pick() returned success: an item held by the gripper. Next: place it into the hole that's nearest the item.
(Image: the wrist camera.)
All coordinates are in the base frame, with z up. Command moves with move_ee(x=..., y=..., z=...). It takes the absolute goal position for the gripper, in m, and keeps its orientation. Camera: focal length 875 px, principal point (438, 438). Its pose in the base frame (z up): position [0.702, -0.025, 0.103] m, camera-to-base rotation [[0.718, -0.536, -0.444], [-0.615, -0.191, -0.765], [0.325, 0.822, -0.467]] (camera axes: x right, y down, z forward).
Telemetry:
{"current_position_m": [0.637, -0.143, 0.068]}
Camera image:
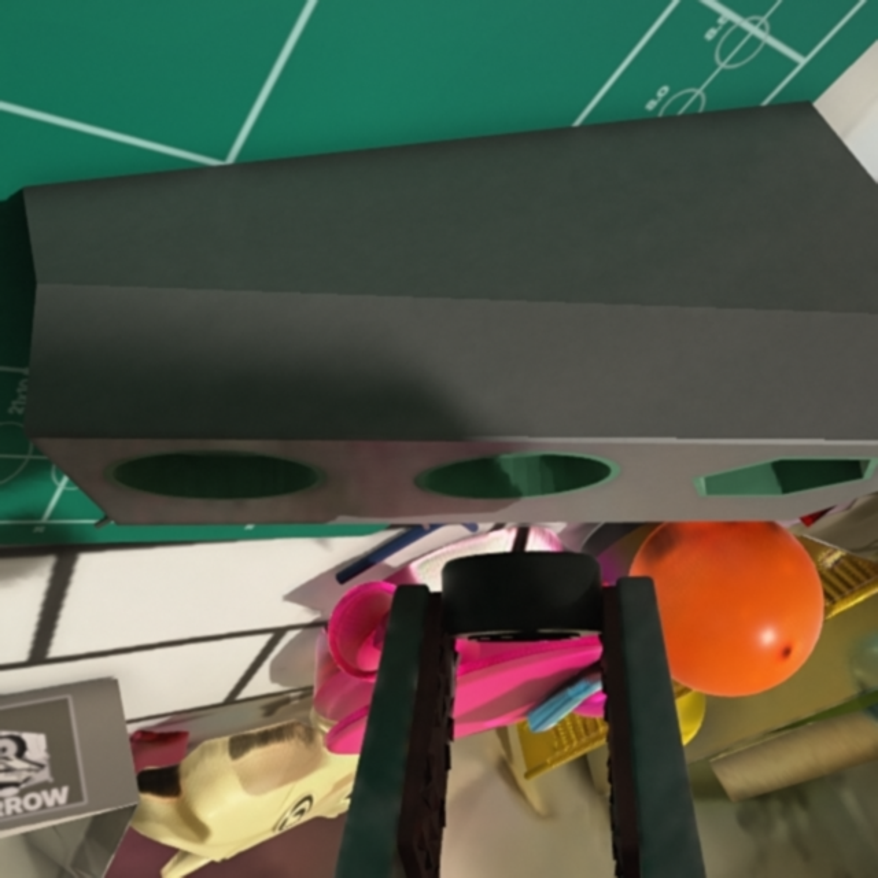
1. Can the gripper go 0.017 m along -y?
move_ee(x=0.637, y=-0.160, z=0.068)
